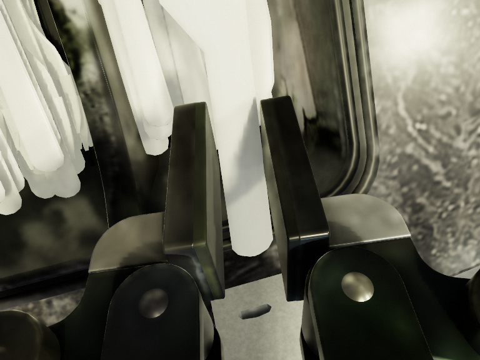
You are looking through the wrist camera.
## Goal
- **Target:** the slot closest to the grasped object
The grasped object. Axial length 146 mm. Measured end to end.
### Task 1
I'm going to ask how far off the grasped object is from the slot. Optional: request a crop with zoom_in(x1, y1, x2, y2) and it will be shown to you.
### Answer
zoom_in(120, 100, 380, 360)
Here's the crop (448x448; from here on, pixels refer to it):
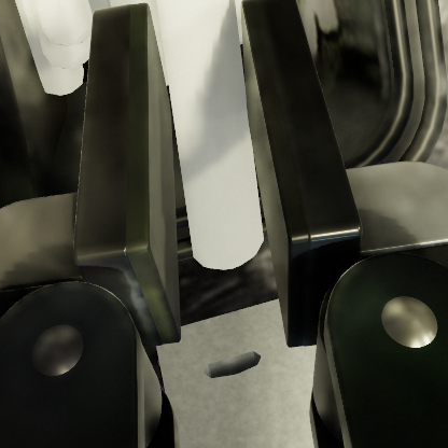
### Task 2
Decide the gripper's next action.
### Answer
Swing the grasped object's rear end 8° toward the camera, pivoting on its leading end. Move the grasped object 4.7 mm left and 5.0 mm away from the camera. Then push it straight in.
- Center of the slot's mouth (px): x=232, y=365
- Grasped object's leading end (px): x=232, y=265
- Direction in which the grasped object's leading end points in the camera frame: [0.13, 0.72, 0.68]
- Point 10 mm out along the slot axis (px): x=229, y=352
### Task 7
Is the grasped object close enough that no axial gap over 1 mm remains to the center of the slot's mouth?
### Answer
No
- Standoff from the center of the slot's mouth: 66.1 mm
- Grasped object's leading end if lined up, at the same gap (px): x=203, y=247
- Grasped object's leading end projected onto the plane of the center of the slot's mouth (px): x=253, y=380
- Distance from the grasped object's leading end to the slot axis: 6.9 mm
